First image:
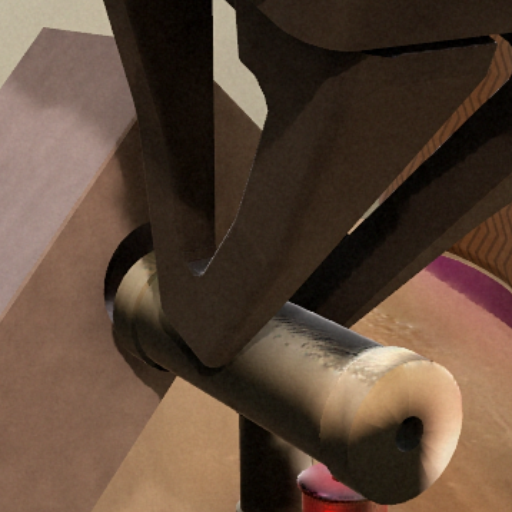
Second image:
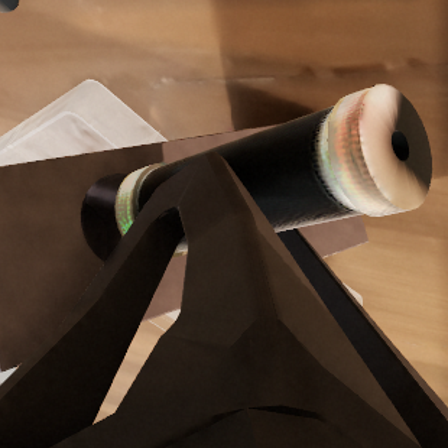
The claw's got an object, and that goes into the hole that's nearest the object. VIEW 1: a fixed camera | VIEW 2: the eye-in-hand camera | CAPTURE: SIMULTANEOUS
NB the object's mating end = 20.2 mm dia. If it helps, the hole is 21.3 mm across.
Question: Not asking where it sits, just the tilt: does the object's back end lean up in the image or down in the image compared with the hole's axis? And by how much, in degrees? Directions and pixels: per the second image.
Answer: Down, 2°
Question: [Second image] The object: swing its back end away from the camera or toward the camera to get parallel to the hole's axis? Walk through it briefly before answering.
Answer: If it were straight, the object would be seen about 35° from end-on
It's seen about 41° from end-on
Its back end leans 41 - 35 = 6° away from the camera, so its leading end points toward the camera
Final answer: Toward
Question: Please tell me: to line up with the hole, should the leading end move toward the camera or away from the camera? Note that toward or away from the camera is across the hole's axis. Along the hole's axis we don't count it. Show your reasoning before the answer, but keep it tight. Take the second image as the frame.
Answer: The second image: leading end at (151, 214), hole at (124, 220)
The first image: leading end at (162, 302), hole at (154, 280)
Let g be the gap along the axis, d the offset away from the second image's camera, and s the offset downward in the second image
s ≈ 0.6 mm
In the second image it looks 5.8 mm out along the axis: 0.55 g + 0.84 d = 5.8
In the first image it looks 2.5 mm out along the axis: 0.63 g - 0.17 d - 0.76 s = 2.5
Solving: g = 5.6 mm, d = 3.3 mm
Final answer: Toward
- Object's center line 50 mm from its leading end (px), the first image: (351, 404)
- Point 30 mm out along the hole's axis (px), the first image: (268, 321)
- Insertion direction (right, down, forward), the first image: [-0.57, -0.16, 0.80]
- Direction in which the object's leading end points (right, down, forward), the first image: [-0.50, -0.22, 0.83]
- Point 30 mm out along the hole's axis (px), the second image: (208, 192)
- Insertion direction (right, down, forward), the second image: [-0.62, 0.24, 0.74]
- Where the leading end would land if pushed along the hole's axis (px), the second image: (137, 219)
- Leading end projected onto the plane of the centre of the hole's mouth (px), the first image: (142, 295)
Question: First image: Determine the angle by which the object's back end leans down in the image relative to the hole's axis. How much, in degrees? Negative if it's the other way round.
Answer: 5
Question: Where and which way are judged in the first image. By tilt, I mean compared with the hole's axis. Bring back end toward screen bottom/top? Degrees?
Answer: Toward screen top, 5°
